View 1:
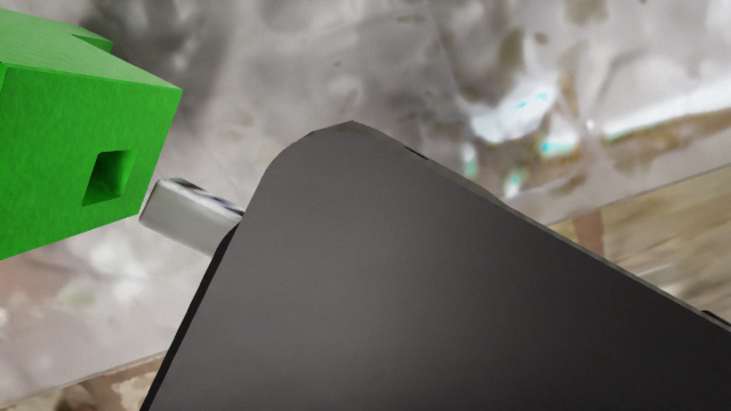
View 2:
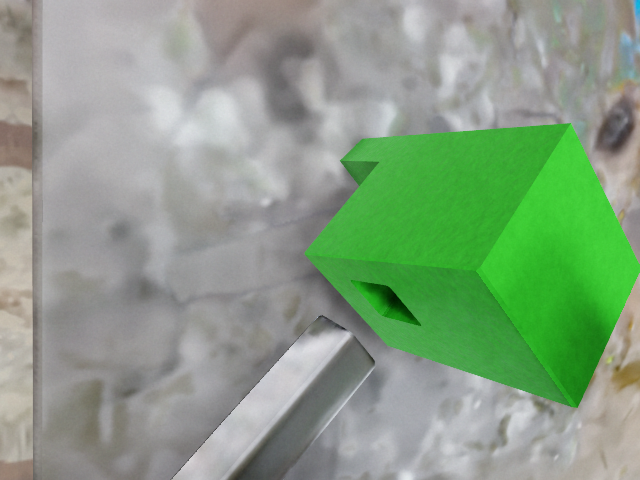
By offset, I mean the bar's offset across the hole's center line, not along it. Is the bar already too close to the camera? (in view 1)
No

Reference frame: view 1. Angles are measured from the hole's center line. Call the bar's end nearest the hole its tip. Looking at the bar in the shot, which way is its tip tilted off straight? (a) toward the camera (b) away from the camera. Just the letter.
a

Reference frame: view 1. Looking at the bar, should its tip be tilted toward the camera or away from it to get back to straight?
away

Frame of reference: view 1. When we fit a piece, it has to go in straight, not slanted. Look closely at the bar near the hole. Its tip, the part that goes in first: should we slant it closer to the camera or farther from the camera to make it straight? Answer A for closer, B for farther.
B
